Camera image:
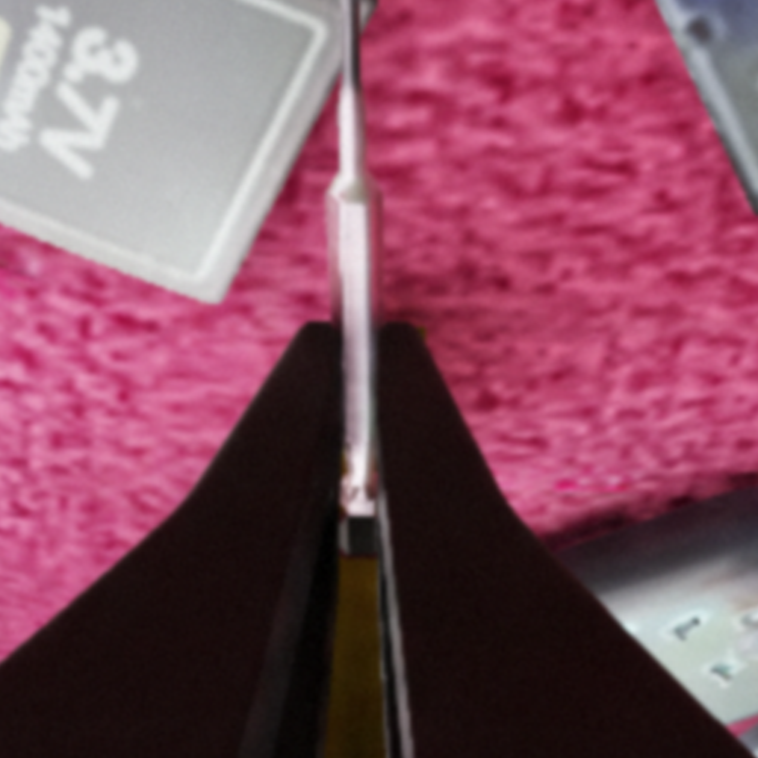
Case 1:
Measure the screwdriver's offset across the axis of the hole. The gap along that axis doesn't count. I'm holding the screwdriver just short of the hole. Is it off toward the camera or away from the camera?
It's off toward the camera.
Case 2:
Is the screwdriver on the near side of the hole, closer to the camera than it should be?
Yes
